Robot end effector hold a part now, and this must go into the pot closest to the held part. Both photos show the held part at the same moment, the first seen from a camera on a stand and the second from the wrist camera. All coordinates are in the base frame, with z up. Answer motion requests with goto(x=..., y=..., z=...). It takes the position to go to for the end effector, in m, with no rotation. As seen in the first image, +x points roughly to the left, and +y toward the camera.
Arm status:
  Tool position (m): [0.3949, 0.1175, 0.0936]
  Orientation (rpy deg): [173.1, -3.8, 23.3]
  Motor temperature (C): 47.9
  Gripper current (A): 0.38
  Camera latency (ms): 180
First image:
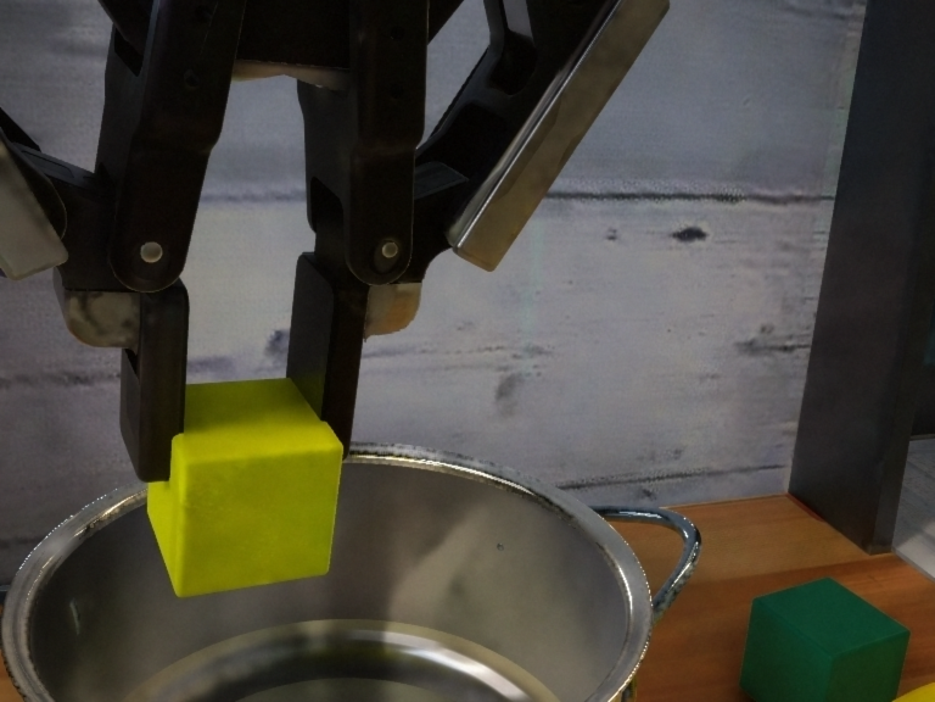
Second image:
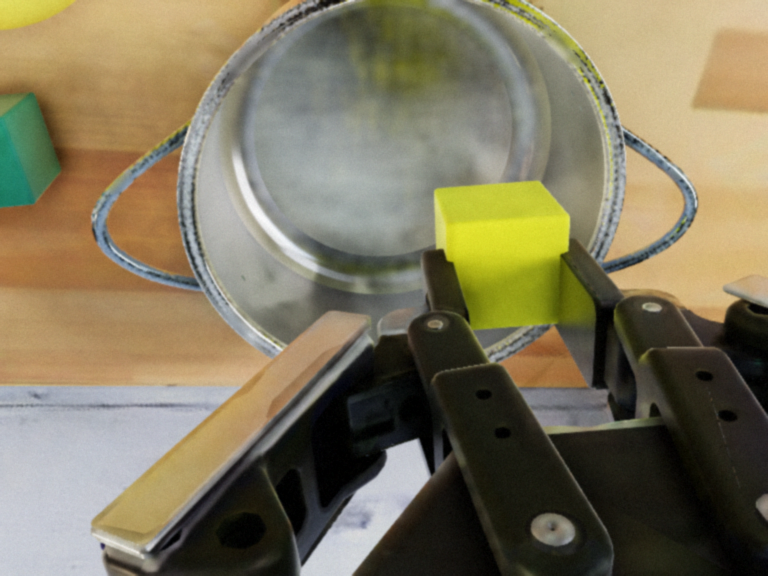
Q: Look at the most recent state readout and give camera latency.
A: 180 ms
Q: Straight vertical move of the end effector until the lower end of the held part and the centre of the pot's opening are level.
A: goto(x=0.3949, y=0.1175, z=0.0819)
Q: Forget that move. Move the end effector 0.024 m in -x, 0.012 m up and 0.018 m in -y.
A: goto(x=0.3709, y=0.0995, z=0.1056)
